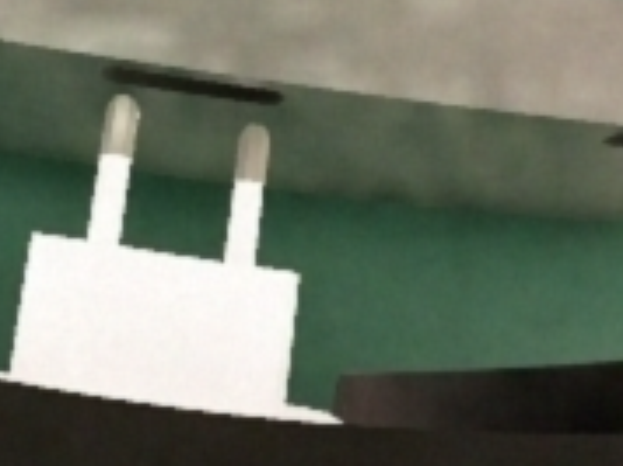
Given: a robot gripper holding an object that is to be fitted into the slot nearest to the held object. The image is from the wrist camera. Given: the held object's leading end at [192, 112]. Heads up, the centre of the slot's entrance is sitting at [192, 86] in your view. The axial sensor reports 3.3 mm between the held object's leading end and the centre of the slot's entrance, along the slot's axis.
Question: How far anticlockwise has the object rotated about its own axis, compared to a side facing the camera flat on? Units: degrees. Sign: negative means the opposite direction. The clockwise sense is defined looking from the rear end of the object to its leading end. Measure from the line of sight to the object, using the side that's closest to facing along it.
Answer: -23
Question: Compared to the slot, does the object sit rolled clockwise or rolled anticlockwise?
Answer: clockwise
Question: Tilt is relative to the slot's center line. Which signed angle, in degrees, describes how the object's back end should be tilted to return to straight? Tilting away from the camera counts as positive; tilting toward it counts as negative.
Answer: -6°
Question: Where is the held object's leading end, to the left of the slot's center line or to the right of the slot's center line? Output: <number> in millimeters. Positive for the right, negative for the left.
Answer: +0.4
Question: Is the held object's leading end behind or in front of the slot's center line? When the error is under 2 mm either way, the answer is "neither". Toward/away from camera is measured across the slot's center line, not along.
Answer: neither
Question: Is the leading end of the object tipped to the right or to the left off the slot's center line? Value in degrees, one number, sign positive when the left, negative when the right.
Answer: -1
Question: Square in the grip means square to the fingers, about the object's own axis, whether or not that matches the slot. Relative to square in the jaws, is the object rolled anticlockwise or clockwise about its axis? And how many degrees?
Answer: 20 degrees clockwise
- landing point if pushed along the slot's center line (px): [195, 86]
